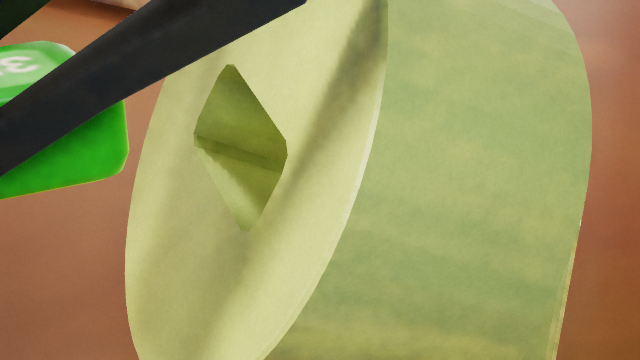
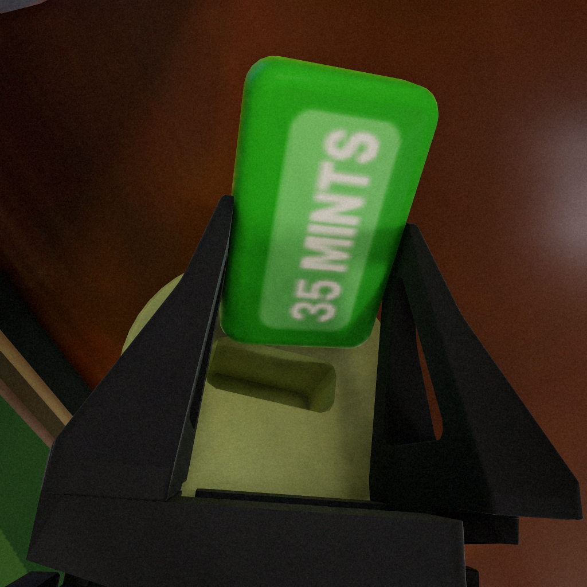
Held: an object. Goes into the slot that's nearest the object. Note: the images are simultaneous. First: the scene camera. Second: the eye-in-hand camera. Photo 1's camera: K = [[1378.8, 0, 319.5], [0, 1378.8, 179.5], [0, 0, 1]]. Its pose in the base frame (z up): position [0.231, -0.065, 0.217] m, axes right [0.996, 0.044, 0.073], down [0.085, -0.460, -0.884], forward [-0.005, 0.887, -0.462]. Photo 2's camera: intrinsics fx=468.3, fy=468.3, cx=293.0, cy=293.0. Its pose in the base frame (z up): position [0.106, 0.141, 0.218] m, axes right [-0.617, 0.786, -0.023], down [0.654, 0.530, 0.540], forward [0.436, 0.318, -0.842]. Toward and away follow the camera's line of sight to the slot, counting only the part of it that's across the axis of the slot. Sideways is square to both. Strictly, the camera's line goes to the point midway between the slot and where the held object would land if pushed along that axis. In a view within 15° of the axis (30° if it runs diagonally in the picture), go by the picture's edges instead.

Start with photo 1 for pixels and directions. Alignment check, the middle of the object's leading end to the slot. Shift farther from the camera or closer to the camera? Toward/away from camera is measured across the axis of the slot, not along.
Farther
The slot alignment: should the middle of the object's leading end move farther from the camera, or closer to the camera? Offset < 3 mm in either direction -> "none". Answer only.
none
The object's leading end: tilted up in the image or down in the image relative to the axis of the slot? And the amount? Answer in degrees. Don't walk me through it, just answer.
27° up
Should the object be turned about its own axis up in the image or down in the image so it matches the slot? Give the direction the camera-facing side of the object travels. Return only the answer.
Down
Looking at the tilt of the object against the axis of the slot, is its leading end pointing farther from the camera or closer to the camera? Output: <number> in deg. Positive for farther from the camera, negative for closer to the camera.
-2
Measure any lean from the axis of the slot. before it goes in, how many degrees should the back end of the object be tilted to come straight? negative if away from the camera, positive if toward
+2°
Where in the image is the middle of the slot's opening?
(237, 143)
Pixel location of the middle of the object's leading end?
(100, 101)
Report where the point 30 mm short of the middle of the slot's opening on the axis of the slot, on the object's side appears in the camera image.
(113, 103)
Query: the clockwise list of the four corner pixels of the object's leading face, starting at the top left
(67, 41), (127, 84), (136, 169), (76, 116)
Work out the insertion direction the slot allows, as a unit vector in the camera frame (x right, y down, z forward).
[0.84, 0.27, 0.47]
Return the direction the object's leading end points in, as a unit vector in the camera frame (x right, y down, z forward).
[0.90, -0.19, 0.39]
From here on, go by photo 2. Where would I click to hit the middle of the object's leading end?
(291, 333)
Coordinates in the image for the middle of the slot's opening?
(273, 374)
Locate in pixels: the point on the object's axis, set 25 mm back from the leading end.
(306, 267)
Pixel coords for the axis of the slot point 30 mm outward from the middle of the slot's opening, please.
(293, 339)
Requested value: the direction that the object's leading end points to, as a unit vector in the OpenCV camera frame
[-0.18, 0.86, 0.49]
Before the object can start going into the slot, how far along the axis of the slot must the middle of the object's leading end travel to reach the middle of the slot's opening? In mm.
33.4 mm
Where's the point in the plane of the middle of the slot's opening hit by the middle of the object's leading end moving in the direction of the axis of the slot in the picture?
(269, 372)
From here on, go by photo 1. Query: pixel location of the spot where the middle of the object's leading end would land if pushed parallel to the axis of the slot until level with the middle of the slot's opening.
(238, 146)
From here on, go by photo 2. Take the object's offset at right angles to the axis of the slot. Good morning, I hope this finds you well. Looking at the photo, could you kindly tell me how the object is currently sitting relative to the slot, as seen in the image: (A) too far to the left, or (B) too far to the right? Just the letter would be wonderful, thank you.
A
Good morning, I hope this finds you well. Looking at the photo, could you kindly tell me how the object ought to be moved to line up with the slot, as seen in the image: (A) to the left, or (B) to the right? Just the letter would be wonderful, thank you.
B
